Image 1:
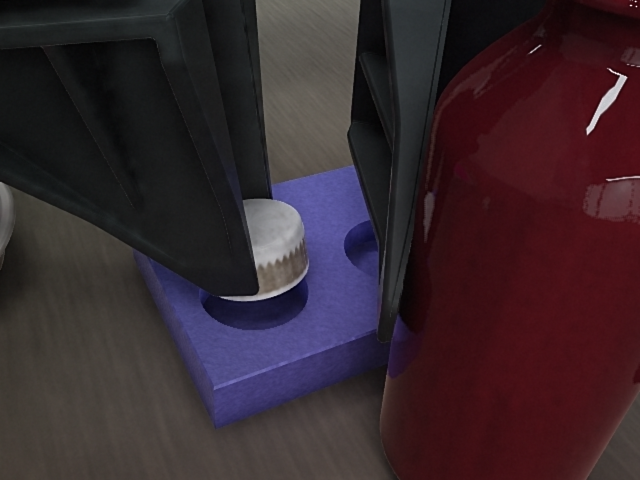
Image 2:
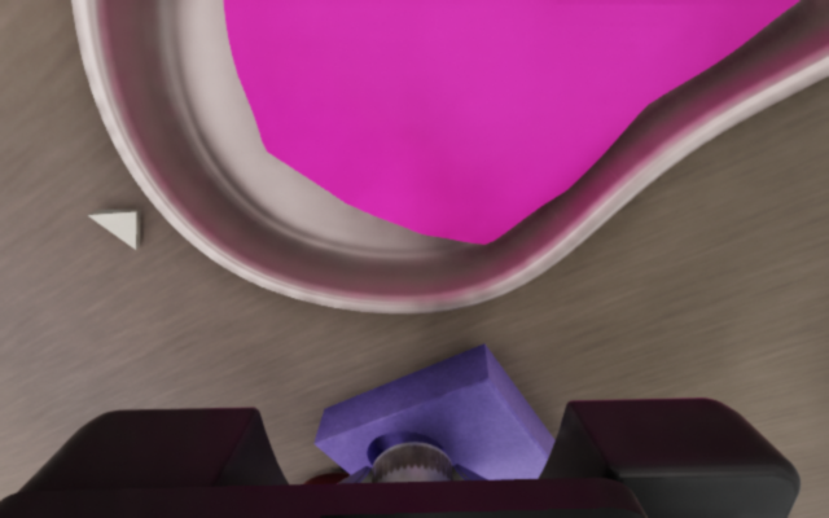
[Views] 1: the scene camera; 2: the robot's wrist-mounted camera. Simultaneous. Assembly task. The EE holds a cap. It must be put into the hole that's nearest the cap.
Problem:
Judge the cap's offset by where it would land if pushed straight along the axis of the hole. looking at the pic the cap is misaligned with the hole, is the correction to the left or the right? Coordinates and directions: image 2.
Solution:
to the left
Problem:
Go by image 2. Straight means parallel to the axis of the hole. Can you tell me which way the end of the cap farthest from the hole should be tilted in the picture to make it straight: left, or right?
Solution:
Left
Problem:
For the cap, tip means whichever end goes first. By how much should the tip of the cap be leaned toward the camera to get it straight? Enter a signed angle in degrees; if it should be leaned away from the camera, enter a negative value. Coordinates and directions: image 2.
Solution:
10°
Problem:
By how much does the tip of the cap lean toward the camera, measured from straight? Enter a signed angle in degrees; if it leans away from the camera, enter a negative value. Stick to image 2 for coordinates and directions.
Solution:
-10°
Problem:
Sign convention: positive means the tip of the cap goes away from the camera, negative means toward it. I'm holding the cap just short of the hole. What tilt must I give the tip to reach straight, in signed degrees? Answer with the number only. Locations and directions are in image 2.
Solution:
-10
